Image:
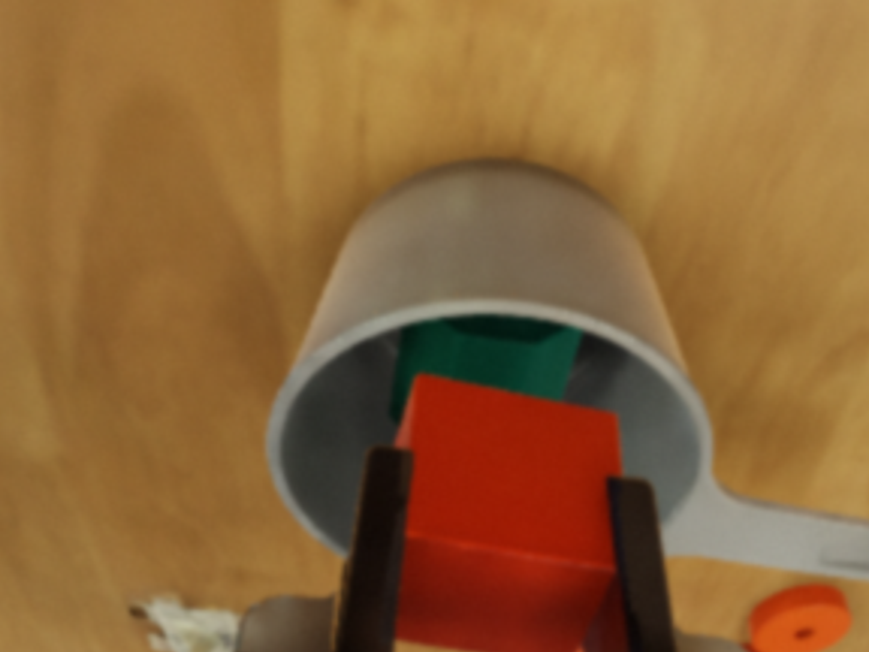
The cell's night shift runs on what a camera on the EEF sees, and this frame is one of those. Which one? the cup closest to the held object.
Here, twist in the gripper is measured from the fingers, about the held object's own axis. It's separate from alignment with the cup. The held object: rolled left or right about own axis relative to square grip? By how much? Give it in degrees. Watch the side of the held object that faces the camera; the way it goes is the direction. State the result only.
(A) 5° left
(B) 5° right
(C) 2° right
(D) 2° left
B
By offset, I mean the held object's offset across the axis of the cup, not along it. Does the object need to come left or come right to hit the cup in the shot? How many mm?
Left, 1.3 mm
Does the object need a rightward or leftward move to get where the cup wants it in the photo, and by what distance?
Leftward, 1.3 mm
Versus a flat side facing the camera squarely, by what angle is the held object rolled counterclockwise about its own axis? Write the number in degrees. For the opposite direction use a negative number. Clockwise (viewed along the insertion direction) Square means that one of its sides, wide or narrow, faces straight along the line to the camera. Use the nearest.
-14
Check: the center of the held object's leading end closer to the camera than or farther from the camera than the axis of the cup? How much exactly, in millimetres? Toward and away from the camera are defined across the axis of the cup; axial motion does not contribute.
closer, 20.2 mm
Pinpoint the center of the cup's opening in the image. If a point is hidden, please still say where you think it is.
[489, 476]
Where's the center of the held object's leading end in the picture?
[496, 448]
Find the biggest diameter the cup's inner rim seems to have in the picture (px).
418 px
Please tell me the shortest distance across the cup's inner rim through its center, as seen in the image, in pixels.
275 px
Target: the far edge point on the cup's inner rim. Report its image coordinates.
[488, 592]
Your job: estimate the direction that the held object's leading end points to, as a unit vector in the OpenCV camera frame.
[-0.01, -0.57, 0.82]
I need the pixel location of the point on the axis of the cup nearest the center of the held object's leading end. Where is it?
[488, 520]
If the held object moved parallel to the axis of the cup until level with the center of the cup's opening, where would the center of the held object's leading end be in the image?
[496, 403]
